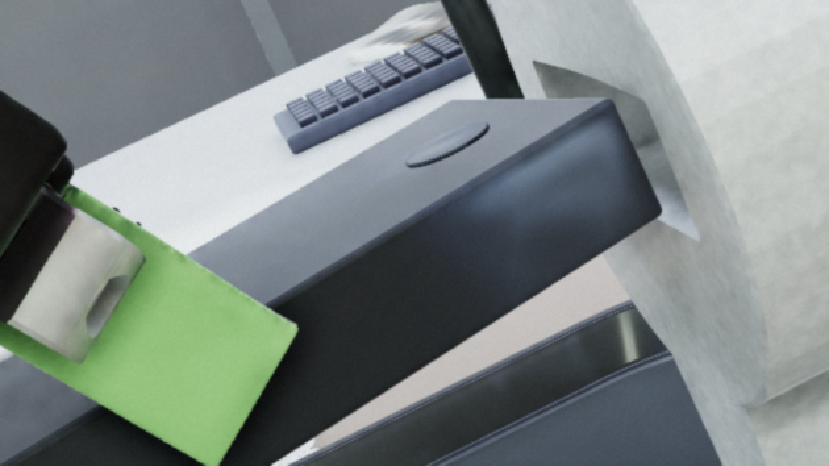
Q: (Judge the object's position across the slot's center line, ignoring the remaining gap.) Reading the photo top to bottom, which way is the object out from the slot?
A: Toward the top

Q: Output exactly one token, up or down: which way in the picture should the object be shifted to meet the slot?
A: down

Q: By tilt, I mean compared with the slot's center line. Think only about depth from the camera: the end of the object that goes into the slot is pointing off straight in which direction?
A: Away from the camera

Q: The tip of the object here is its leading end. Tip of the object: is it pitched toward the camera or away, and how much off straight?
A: Away, 12.4°

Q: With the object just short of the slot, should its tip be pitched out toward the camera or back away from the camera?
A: Out toward the camera

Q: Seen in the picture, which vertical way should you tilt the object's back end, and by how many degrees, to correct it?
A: Up, 5.2°

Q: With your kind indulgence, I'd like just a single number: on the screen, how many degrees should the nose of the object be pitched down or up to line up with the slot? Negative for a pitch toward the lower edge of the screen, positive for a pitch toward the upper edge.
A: -5.2°

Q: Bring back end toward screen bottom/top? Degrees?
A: Toward screen top, 5.2°
